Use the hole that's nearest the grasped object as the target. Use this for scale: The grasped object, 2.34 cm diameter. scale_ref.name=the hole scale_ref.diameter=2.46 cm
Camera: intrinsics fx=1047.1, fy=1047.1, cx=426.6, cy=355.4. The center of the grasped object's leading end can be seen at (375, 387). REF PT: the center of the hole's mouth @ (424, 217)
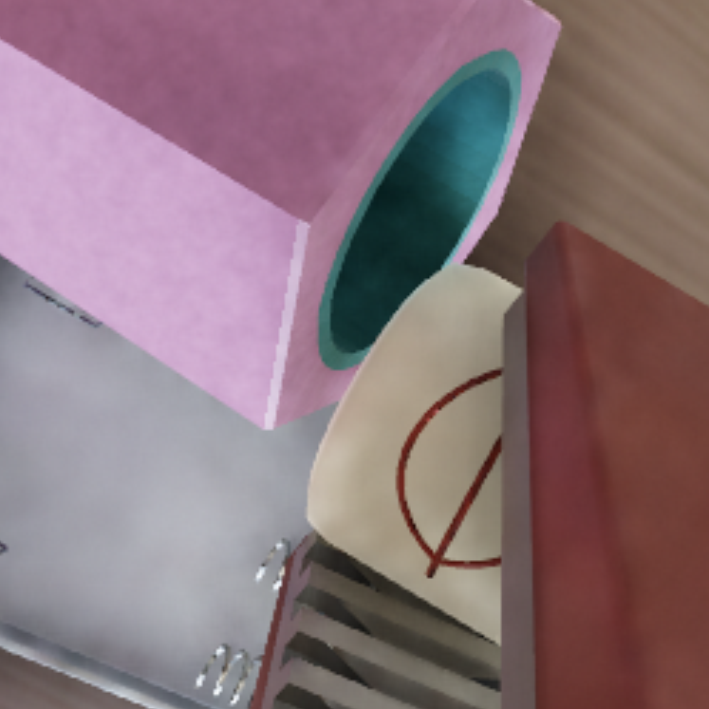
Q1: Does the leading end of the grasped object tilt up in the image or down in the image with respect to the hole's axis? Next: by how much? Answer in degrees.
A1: down, 2 degrees
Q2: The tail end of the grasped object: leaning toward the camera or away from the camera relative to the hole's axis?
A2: away
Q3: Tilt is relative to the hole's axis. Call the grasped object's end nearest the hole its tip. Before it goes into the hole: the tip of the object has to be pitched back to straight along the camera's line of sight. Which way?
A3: Away from the lens
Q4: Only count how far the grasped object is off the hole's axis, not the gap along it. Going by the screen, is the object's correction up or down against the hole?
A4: The correction is up on the screen.
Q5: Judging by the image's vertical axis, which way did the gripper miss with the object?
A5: Down
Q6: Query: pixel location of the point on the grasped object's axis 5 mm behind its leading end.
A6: (433, 419)
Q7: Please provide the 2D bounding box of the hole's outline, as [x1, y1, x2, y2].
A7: [330, 69, 511, 353]
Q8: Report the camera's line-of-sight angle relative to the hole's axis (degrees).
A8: 73 degrees
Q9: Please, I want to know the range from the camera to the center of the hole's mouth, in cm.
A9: 8.0 cm
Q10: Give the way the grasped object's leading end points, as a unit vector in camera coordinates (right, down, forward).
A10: [-0.86, -0.48, 0.15]
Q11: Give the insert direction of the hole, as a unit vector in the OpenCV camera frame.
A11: [-0.83, -0.51, 0.23]
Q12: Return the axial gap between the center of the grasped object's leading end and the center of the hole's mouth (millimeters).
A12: 3.9 mm
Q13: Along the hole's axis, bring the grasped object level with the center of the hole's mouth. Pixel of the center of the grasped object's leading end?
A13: (334, 360)
